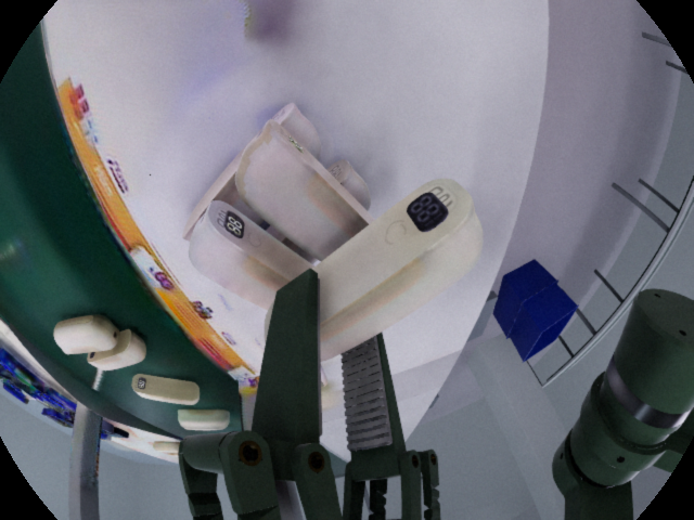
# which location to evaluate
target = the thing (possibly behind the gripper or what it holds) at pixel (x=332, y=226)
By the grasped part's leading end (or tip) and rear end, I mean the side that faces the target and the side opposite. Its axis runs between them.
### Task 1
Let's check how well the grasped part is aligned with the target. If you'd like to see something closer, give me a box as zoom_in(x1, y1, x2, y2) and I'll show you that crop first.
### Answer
zoom_in(180, 40, 530, 390)
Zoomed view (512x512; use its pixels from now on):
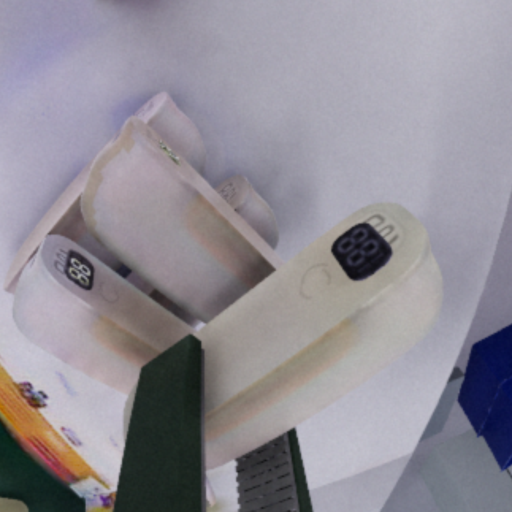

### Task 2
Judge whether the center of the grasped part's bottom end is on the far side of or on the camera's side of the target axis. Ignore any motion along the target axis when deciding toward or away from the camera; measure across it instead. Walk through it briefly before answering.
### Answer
Leading end at (264, 321), target at (223, 273)
Gap along the axis ≈ 17.0 mm
Pushed straight on, it lands at (251, 291)
Its miss has a component of 27.1 px away from the camera
Scale that way ≈ 2.22 px/mm
Offset = 27.1 / 2.22 = 12.2 mm
Answer: Far side

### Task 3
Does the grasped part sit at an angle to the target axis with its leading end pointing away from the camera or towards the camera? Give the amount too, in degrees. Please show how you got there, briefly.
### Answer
Leading end at (264, 321)
30 mm back along its center line: (288, 390)
If it were straight, that would be at (294, 389)
The difference has a component of 1.1 px towards the camera
At about 2.01 px/mm, that's 1.1 / 2.01 = 0.5 mm
Its rear end leans asin(0.5 / 30) = 1° that way, so its leading end points away from the camera
Answer: Away, 1°

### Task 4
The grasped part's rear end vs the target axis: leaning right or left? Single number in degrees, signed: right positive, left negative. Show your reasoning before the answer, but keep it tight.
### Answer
Leading end at (264, 321)
30 mm back along its center line: (288, 390)
If it were straight, that would be at (294, 389)
The difference has a component of 5.9 px left
At about 3.55 px/mm, that's 5.9 / 3.55 = 1.7 mm
Its rear end leans asin(1.7 / 30) = 3° that way, so its leading end points right
Answer: -3
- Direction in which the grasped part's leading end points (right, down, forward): [-0.19, -0.65, 0.74]
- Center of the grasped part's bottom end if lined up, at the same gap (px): (234, 303)
